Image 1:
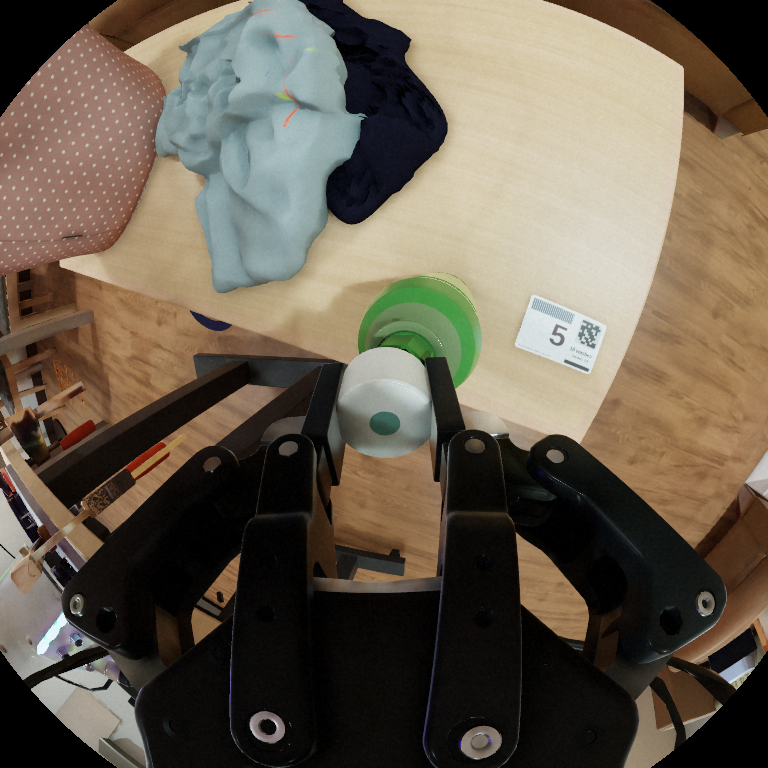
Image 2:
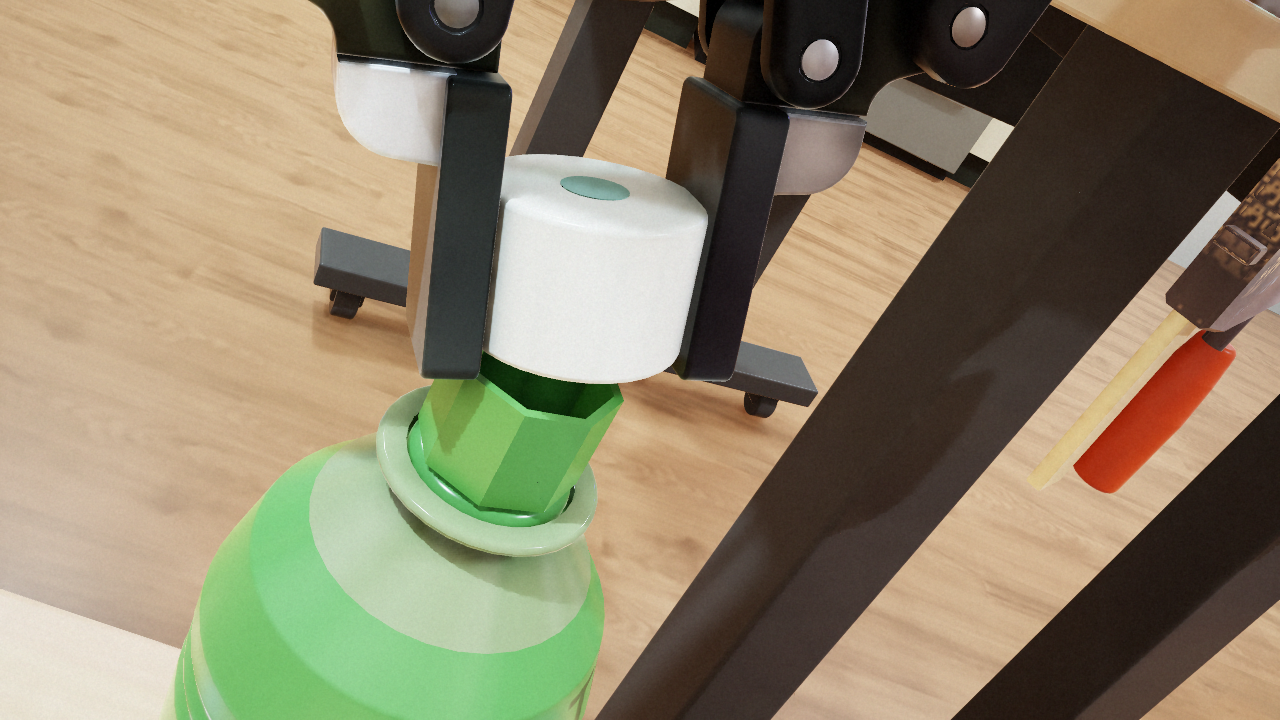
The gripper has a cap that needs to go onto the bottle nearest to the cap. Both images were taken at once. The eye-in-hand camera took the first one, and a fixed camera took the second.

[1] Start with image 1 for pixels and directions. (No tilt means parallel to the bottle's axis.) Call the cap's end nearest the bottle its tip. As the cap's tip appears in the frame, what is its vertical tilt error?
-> Tip tilted up

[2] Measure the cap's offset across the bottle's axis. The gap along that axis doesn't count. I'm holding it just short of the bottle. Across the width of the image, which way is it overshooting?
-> To the left.

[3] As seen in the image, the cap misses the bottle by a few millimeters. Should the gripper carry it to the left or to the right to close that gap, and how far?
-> To the right, 2 mm

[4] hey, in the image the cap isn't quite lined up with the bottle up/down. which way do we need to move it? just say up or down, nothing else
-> up

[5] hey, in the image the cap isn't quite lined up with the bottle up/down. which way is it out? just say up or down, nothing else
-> down

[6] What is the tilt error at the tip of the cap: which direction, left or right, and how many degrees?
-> Left, 13°

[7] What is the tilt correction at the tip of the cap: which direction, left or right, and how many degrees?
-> Right, 13°
